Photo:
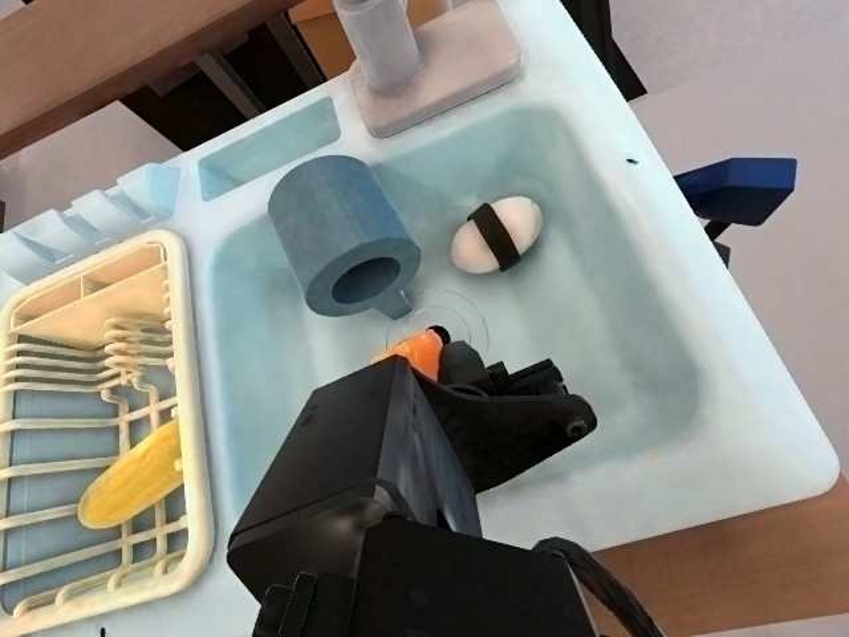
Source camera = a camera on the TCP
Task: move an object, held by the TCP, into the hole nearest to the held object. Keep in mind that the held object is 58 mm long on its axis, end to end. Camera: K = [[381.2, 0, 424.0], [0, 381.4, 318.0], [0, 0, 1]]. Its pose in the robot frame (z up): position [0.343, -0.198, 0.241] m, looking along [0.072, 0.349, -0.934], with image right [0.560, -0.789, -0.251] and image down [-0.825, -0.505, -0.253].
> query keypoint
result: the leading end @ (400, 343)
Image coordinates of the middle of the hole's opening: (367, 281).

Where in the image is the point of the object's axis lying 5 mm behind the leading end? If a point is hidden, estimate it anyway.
(405, 353)
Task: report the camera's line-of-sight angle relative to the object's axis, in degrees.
87.4
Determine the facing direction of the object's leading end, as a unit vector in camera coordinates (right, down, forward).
[-0.47, -0.88, 0.07]
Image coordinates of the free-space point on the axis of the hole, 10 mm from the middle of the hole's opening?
(375, 298)
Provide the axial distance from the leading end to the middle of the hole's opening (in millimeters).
35.4
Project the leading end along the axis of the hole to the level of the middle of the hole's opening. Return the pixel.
(367, 279)
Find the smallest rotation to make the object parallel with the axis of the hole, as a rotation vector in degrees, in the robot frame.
[-14, 7, 3]
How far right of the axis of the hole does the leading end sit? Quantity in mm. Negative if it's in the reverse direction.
+0.6
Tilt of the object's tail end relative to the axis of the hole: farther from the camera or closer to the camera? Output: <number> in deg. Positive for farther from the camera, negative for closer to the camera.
+16.1
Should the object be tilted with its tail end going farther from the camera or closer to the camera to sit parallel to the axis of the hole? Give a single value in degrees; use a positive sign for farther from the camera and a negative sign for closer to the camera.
-16.1
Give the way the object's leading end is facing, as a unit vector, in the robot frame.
[0.47, 0.84, 0.27]
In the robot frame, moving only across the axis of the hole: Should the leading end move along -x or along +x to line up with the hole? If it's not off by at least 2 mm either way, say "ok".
ok
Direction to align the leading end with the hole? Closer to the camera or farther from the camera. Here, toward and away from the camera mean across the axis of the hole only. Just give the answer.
farther
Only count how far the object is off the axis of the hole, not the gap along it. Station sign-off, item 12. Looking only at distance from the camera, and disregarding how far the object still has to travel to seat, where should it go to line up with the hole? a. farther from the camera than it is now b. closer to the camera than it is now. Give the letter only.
a
